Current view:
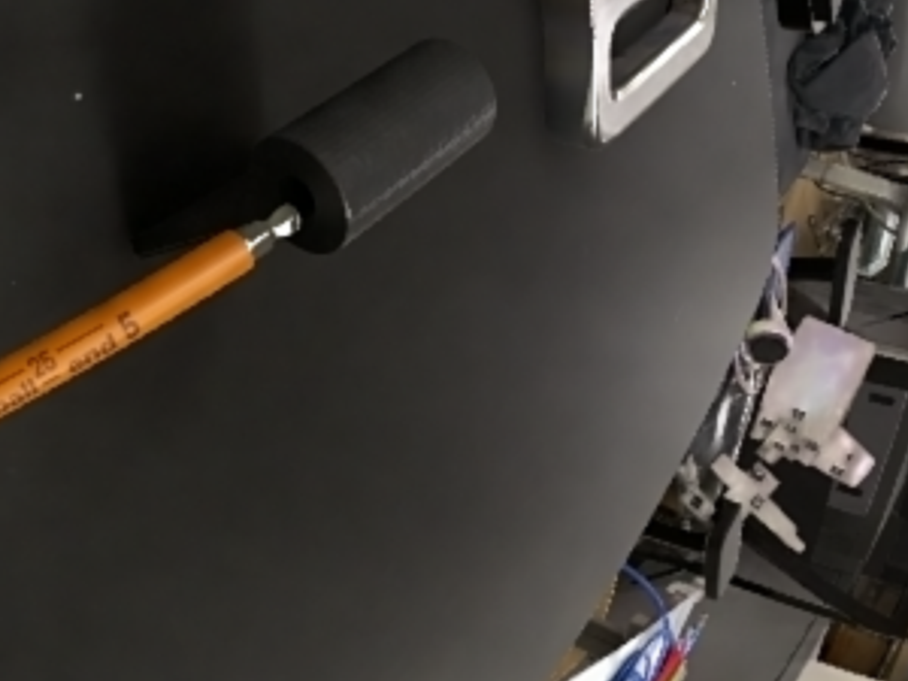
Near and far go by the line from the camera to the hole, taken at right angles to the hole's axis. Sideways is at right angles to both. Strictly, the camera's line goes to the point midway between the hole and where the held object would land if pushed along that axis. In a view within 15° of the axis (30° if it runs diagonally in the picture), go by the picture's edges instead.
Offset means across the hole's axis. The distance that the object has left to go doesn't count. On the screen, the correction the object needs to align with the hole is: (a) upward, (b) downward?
(a) upward

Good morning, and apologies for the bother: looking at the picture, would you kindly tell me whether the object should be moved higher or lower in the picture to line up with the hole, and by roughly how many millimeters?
Higher, by 2 mm

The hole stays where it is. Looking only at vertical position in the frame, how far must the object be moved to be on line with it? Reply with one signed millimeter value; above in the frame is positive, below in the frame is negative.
+2 mm

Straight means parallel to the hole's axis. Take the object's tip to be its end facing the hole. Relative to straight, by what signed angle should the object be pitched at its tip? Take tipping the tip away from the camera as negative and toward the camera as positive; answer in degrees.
-10°

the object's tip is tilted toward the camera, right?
yes

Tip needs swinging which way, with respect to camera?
Away from the camera.
